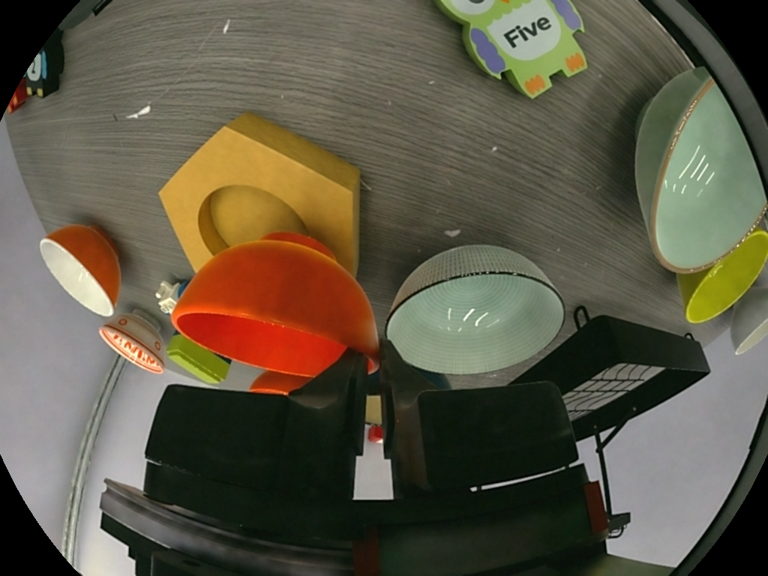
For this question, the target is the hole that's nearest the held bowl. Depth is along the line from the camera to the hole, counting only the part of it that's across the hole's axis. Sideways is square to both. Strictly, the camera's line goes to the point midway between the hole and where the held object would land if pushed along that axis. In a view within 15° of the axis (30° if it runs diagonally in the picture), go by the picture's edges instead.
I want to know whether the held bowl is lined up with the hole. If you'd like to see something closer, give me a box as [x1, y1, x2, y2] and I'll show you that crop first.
[90, 130, 450, 490]
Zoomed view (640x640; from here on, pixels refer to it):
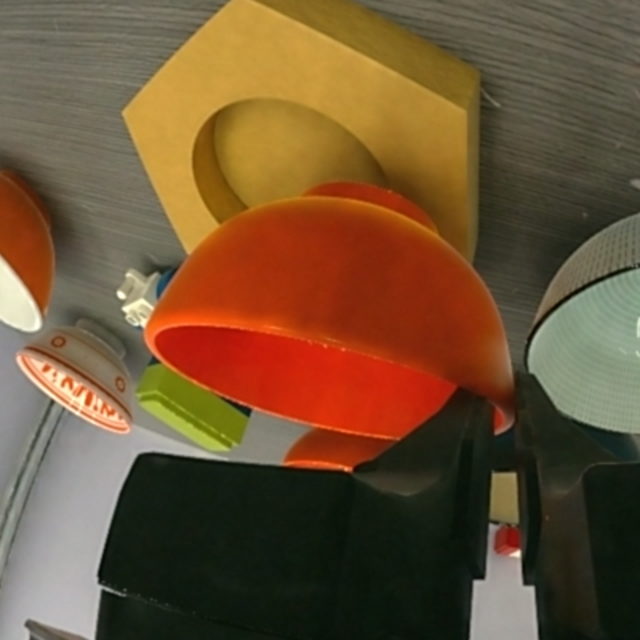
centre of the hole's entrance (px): (288, 197)
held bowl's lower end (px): (365, 227)
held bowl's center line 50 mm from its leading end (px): (330, 368)
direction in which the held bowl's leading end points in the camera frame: [0.07, -0.88, 0.47]
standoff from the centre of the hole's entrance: 5 mm
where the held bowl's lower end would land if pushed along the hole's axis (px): (369, 216)
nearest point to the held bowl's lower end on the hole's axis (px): (282, 207)
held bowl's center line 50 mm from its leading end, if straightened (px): (317, 351)
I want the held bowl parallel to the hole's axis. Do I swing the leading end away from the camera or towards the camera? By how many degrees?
away, 10°
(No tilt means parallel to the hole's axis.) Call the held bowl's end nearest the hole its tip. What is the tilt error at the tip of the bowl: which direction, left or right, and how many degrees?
Left, 7°
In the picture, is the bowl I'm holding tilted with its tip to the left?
Yes
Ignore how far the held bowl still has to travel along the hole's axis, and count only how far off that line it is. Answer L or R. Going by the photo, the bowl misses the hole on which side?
R
